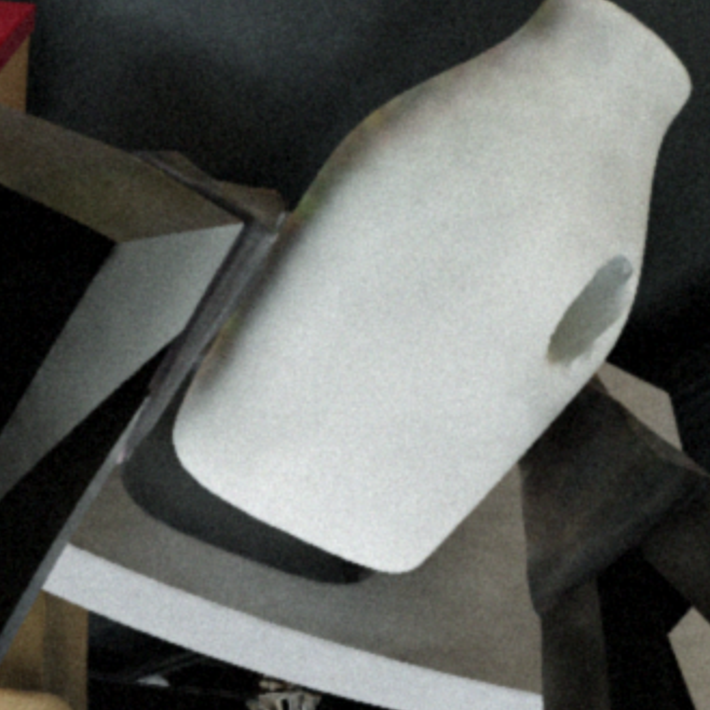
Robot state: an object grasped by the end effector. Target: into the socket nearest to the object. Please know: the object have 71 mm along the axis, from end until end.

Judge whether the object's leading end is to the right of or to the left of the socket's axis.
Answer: Right

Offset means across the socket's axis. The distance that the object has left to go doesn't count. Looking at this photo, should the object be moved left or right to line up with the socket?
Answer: It should be moved left.

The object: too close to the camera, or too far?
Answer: Too close
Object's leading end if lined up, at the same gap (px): (284, 434)
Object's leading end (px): (302, 470)

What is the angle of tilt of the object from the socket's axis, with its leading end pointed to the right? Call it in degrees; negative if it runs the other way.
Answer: -4.7
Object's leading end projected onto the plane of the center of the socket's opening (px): (286, 496)
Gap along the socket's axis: 8 mm
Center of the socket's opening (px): (269, 462)
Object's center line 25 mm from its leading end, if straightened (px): (371, 358)
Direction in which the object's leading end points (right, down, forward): [-0.56, 0.75, 0.36]

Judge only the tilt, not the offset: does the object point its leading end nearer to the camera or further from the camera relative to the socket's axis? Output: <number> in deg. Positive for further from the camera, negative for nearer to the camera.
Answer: -19.8

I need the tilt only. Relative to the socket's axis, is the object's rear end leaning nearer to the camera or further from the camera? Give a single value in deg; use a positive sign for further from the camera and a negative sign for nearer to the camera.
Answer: +19.8
